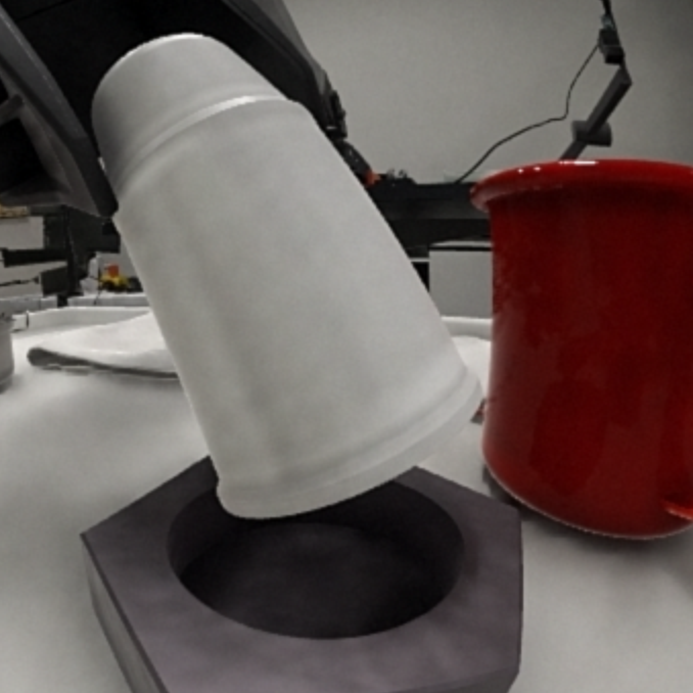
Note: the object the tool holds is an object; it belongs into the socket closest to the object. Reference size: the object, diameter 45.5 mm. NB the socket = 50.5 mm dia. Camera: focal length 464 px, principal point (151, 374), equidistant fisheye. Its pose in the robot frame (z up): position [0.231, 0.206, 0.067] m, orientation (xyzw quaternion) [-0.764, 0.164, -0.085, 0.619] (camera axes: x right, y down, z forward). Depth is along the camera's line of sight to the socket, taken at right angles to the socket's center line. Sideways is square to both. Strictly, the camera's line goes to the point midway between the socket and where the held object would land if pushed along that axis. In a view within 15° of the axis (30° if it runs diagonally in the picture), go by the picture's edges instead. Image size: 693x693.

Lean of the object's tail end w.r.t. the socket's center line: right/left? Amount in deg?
Left, 26°
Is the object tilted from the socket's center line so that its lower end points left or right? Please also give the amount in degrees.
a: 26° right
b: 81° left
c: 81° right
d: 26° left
a
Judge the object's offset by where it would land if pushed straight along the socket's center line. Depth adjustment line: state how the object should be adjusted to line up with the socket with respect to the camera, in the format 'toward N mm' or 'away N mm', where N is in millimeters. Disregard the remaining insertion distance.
toward 3 mm
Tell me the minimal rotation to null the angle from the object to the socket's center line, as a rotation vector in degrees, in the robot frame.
[22, 15, 0]
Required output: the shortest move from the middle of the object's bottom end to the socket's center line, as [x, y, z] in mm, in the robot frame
[-5.5, 0.5, 0.0]
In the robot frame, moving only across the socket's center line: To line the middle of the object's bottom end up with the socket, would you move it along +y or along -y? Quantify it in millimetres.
+y, 1 mm
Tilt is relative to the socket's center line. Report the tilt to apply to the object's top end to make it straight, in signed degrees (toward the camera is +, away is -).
+5°
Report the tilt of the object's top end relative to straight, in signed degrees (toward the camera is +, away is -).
-5°
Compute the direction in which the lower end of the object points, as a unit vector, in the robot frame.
[0.26, -0.36, -0.90]
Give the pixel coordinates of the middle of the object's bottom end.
(351, 442)
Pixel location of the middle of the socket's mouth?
(317, 531)
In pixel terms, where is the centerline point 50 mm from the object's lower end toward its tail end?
(212, 168)
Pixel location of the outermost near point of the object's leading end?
(344, 501)
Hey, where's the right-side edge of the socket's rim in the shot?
(462, 537)
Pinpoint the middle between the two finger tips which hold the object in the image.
(219, 127)
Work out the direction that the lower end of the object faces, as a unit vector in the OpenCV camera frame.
[0.43, 0.90, -0.05]
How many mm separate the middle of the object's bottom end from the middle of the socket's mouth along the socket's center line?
15 mm
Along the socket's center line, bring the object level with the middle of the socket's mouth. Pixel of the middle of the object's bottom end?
(343, 522)
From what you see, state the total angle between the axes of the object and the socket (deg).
26°
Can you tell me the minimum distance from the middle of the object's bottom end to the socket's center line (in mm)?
5 mm
